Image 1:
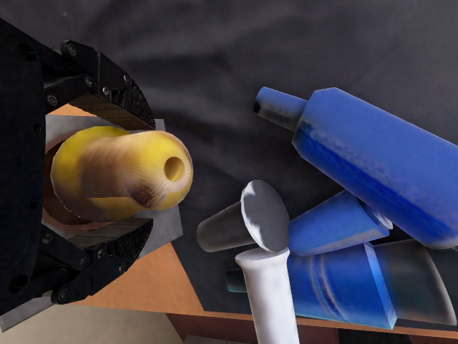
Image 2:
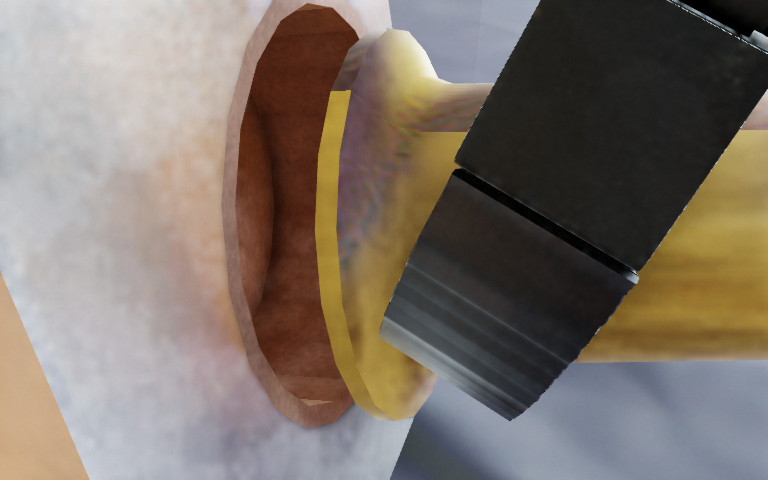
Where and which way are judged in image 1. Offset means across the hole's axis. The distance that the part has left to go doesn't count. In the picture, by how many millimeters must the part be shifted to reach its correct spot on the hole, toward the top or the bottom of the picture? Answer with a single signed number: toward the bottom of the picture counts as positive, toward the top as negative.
+6 mm
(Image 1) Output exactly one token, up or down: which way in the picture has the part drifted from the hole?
up
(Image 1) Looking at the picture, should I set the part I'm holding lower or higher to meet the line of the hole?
lower
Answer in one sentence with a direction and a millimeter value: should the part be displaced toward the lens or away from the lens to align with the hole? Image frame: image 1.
It should be displaced 6 mm toward the lens.
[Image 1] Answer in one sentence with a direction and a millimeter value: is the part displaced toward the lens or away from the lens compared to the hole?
It is displaced 6 mm away from the lens.
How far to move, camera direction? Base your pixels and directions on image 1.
6 mm toward the camera.
